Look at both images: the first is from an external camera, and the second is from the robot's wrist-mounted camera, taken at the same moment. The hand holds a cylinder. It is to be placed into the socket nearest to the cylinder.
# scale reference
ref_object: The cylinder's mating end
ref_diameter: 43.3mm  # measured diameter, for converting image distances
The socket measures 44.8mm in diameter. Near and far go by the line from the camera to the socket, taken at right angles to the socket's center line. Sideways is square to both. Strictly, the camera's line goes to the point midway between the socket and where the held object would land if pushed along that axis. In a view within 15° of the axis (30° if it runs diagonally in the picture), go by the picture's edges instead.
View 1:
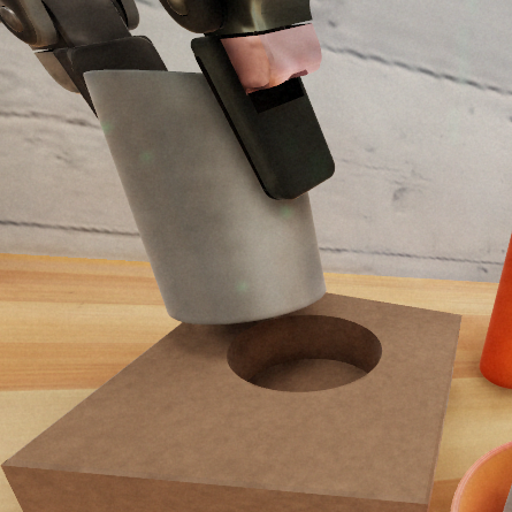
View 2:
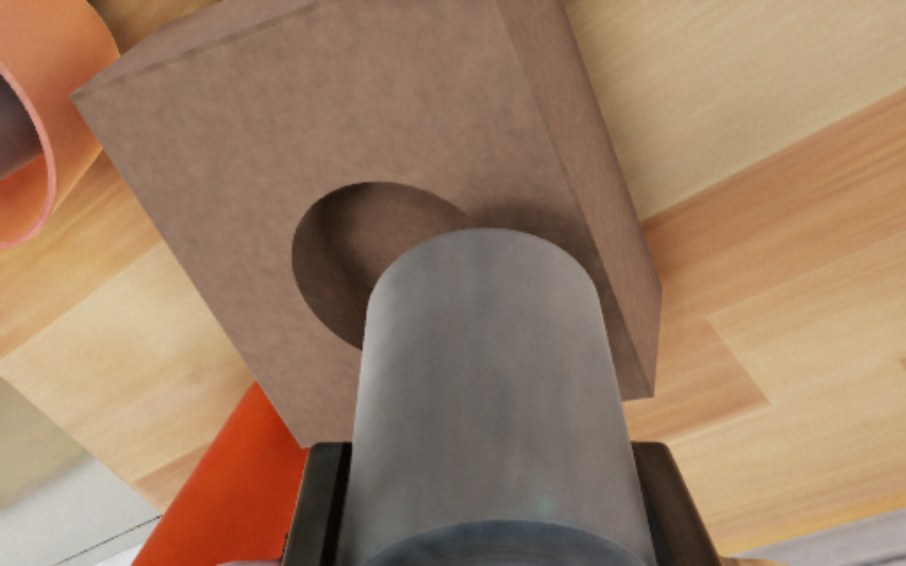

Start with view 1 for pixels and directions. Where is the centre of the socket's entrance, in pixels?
(309, 348)
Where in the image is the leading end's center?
(252, 299)
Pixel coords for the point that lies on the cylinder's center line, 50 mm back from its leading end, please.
(207, 127)
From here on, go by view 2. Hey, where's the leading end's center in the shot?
(483, 322)
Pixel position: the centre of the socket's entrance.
(397, 279)
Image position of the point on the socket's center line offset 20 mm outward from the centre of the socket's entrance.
(367, 342)
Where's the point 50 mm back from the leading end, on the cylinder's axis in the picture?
(495, 550)
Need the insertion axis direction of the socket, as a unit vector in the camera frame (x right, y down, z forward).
[0.23, -0.58, 0.78]
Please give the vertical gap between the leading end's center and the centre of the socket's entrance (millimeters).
12 mm
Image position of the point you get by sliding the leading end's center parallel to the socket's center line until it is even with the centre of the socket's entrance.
(495, 285)
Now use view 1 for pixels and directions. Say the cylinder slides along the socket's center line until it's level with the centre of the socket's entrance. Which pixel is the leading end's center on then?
(255, 330)
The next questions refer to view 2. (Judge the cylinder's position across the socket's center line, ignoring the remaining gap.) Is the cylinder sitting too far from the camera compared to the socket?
No
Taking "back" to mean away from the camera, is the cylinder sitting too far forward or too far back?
too far forward
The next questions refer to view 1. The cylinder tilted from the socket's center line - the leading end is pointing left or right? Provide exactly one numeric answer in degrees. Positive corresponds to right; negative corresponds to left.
8
